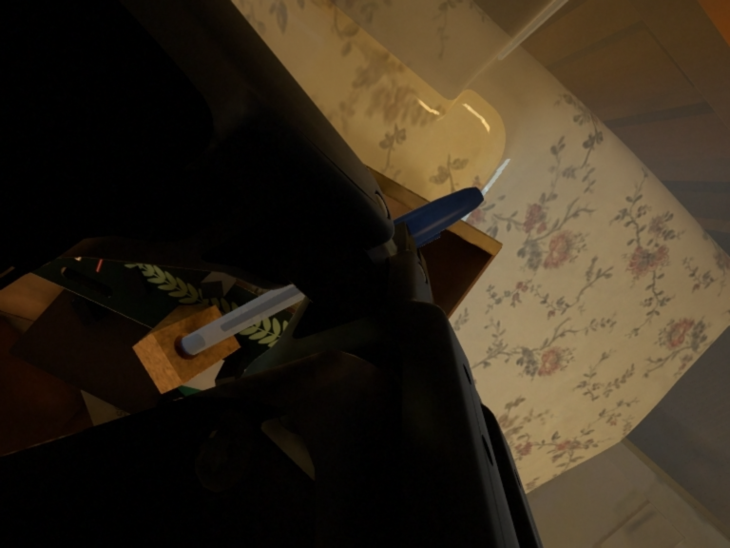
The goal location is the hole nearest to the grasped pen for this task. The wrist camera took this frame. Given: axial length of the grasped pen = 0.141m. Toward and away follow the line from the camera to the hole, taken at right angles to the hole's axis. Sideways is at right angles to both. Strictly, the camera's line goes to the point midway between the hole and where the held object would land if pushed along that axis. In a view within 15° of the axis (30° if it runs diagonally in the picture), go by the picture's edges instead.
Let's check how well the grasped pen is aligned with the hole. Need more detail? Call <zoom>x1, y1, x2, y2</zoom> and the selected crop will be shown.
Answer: <zoom>130, 300, 230, 400</zoom>
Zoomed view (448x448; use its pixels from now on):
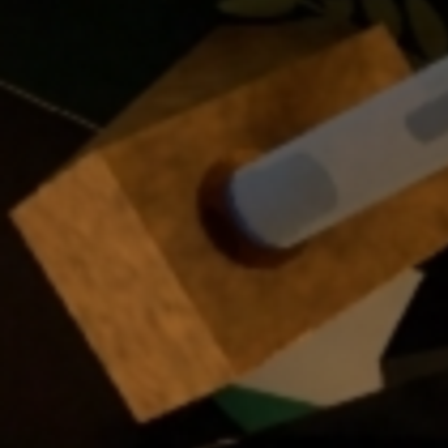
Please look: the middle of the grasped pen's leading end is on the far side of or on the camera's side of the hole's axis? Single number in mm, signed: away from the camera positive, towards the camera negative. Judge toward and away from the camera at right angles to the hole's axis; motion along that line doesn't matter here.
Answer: -2.2
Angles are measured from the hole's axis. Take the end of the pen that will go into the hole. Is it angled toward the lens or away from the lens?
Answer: Toward the lens
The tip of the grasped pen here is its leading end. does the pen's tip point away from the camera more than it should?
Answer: no
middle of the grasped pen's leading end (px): (251, 213)
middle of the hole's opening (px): (257, 209)
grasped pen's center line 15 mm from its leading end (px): (354, 159)
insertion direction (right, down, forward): [-0.77, 0.39, 0.51]
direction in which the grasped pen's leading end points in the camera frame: [-0.86, 0.43, 0.27]
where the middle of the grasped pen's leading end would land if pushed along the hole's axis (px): (238, 220)
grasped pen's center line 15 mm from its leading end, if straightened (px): (320, 173)
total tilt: 15 deg
